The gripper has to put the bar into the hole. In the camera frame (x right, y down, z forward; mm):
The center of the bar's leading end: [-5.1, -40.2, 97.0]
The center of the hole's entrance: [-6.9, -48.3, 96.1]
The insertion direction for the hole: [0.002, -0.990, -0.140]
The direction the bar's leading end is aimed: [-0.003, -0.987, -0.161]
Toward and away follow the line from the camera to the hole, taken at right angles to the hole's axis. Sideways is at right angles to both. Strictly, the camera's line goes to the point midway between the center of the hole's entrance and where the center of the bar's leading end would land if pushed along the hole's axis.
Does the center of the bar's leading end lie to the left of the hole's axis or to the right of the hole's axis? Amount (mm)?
1.8 mm right
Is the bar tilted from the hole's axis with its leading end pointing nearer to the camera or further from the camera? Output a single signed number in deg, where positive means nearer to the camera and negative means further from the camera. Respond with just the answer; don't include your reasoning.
1.2
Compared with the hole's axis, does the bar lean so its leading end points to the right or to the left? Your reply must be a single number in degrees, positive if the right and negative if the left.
-0.4
